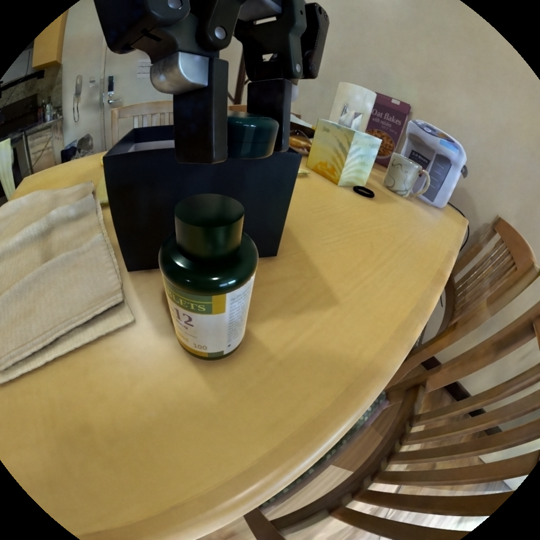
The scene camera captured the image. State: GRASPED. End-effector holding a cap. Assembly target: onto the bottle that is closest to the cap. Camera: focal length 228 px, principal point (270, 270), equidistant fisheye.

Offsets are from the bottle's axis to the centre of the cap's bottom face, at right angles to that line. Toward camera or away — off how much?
15.5 mm away from the camera.
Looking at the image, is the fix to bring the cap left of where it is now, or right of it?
The fix is to bring it left.
